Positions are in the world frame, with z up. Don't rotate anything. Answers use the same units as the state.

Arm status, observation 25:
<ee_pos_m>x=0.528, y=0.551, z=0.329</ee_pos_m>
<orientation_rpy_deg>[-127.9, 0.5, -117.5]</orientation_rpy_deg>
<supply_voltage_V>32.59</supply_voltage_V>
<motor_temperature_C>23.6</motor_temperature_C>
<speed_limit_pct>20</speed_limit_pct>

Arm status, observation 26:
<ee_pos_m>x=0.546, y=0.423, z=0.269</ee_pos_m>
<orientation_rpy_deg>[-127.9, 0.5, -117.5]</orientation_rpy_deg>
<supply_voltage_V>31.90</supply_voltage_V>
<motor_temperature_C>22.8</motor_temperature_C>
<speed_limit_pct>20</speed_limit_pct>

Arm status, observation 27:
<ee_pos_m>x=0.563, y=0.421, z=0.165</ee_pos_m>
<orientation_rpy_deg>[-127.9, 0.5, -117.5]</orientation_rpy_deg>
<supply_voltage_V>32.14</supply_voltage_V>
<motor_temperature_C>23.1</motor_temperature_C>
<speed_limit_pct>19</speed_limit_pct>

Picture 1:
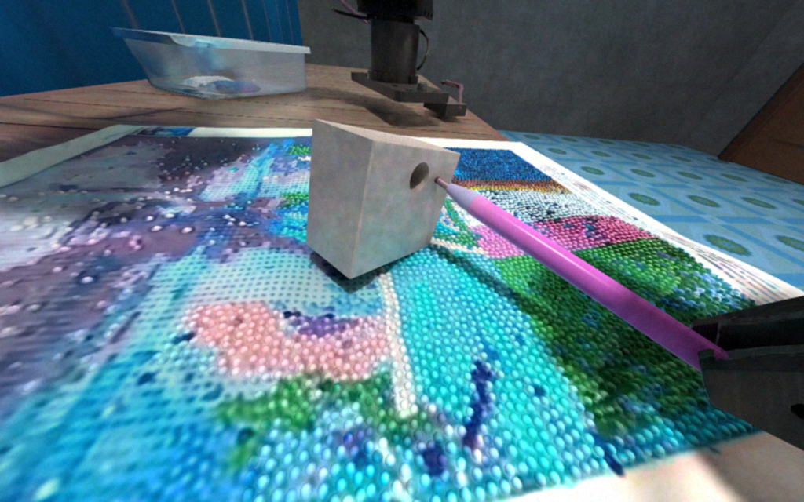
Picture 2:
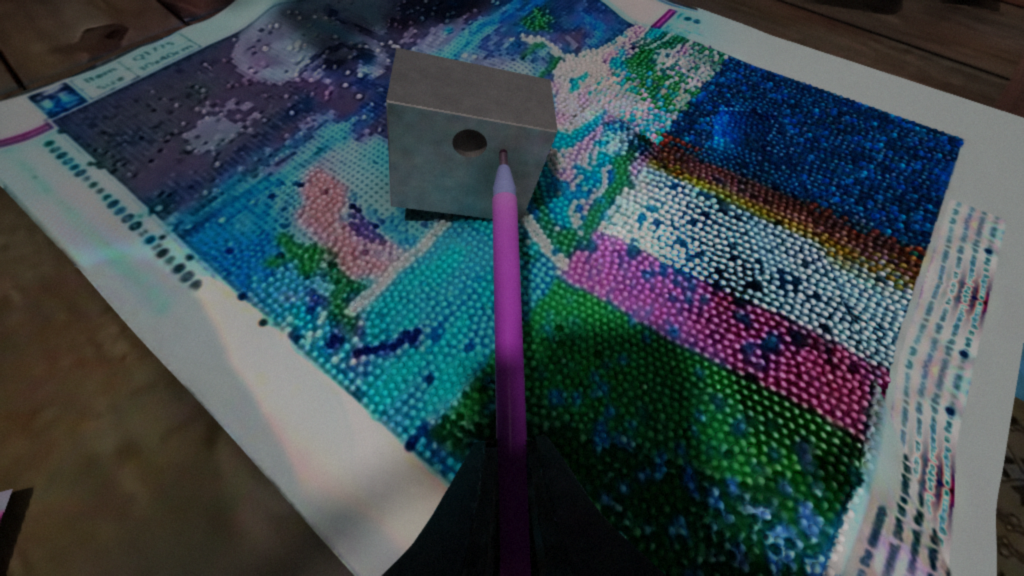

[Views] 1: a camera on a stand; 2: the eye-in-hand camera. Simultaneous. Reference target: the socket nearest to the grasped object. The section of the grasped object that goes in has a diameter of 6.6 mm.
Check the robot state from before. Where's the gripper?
x=0.563, y=0.421, z=0.165

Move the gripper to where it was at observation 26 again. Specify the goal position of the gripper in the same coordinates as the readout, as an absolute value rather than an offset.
x=0.546, y=0.423, z=0.269
